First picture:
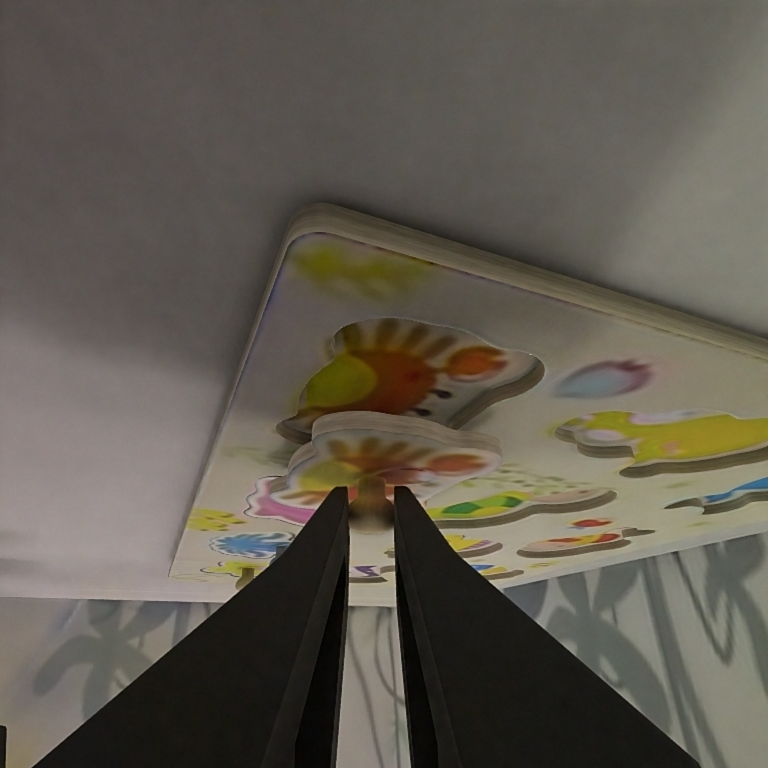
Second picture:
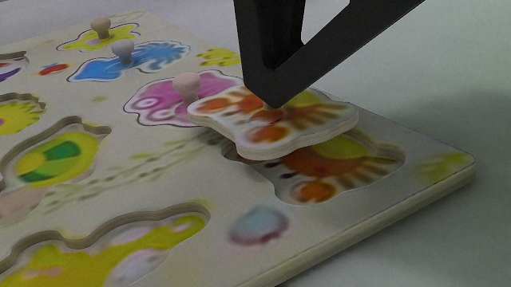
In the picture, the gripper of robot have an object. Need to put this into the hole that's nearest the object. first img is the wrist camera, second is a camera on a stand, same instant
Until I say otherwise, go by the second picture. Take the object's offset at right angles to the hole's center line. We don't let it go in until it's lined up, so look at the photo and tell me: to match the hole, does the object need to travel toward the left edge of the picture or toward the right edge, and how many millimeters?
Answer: Toward the right edge, 11 mm
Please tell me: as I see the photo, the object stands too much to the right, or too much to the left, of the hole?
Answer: Too much to the left
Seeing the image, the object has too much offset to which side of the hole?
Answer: The left
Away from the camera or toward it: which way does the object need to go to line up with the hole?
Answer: toward
